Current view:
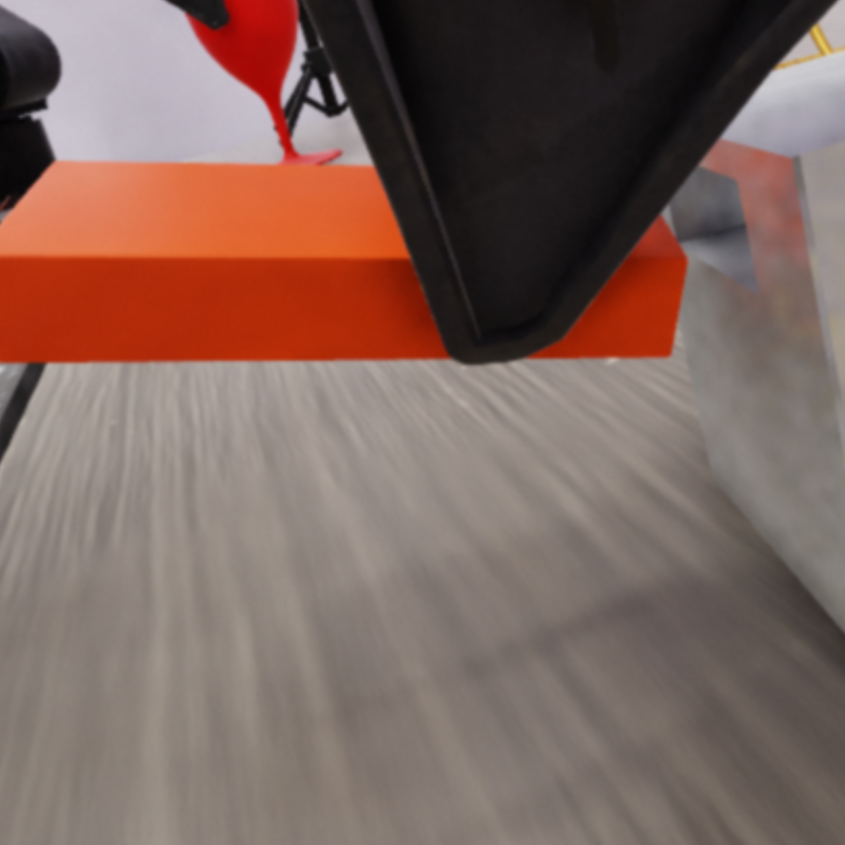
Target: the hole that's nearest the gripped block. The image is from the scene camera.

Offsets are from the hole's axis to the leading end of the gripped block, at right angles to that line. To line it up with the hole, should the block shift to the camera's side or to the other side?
the other side
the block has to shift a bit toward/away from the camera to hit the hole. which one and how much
away, 5 mm
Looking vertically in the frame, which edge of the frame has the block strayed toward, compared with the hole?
The bottom edge
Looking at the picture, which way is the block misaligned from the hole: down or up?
Down
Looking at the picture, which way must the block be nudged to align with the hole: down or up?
Up
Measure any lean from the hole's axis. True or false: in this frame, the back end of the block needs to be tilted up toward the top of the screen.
False
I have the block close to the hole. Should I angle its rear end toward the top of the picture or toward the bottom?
Bottom
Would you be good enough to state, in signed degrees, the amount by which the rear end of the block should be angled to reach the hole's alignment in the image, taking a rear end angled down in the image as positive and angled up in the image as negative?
+17°
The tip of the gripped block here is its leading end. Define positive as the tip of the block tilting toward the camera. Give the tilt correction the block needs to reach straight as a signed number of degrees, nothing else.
2
